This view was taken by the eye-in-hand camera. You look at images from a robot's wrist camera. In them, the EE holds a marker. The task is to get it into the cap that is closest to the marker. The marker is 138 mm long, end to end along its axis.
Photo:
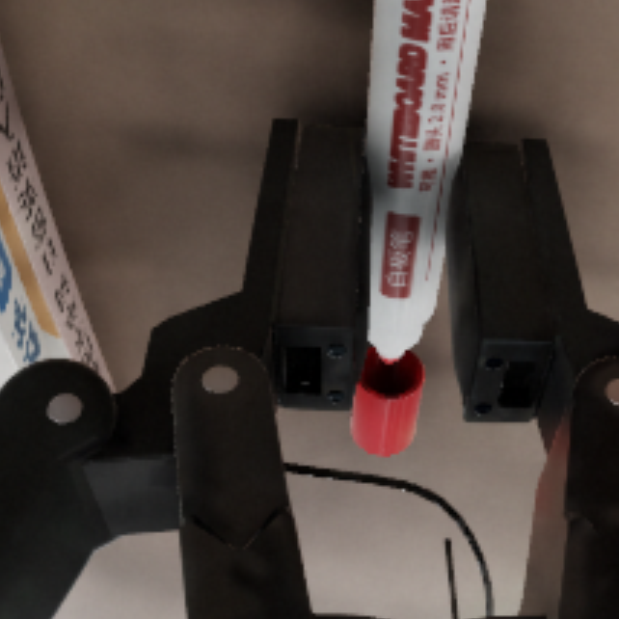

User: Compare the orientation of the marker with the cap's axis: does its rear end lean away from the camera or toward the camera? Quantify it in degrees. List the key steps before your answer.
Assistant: Leading end at (389, 361)
50 mm back along its center line: (405, 218)
If it were straight, that would be at (405, 214)
The difference has a component of 3.8 px toward the camera
At about 3.87 px/mm, that's 3.8 / 3.87 = 1.0 mm
Its rear end leans asin(1.0 / 50) = 1° that way, so its leading end points away from the camera
Final answer: toward, 1 deg

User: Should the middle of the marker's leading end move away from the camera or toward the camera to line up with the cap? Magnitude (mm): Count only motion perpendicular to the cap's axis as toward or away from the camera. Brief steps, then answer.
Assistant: Leading end at (389, 361), cap at (389, 370)
Gap along the axis ≈ 5.0 mm
Pushed straight in, it lands at (387, 372)
Its miss has a component of 2.2 px toward the camera
Scale that way ≈ 3.51 px/mm
Offset = 2.2 / 3.51 = 0.6 mm
Final answer: away, 0.6 mm

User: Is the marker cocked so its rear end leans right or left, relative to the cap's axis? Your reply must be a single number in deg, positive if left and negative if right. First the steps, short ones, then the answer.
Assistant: Leading end at (389, 361)
50 mm back along its center line: (405, 218)
If it were straight, that would be at (405, 214)
The difference has a component of 0.6 px right
At about 5.34 px/mm, that's 0.6 / 5.34 = 0.1 mm
Its rear end leans asin(0.1 / 50) = 0° that way
Final answer: 0
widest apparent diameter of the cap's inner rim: 58 px
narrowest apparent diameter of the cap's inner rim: 48 px
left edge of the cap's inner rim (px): (360, 367)
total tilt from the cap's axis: 1 deg
